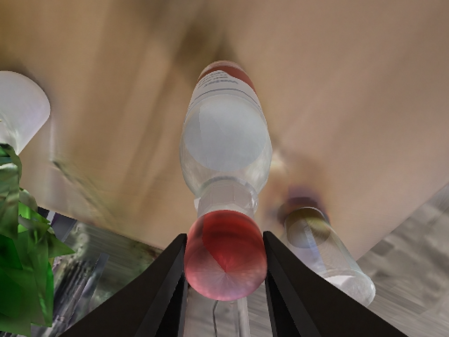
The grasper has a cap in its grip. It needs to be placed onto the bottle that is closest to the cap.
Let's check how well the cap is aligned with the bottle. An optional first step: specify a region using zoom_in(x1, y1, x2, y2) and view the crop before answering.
zoom_in(180, 200, 310, 330)
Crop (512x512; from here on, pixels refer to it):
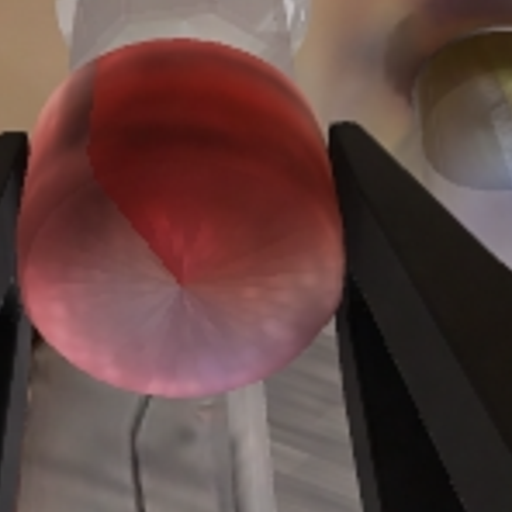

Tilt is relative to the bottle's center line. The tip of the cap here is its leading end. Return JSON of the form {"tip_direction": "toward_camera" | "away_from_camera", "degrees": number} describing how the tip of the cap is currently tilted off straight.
{"tip_direction": "away_from_camera", "degrees": 7}

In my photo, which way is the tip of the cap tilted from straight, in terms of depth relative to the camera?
Away from the camera

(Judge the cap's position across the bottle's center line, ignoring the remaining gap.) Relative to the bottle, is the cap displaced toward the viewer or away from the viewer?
Away from the viewer

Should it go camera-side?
Yes.
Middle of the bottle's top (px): (184, 94)
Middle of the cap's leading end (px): (179, 164)
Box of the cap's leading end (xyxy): [30, 39, 326, 277]
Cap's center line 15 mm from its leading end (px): (182, 269)
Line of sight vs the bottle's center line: 44 deg
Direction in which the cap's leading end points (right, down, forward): [-0.02, -0.42, 0.91]
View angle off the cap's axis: 40 deg
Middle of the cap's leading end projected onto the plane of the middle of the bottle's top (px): (178, 104)
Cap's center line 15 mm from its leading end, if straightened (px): (181, 283)
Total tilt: 7 deg
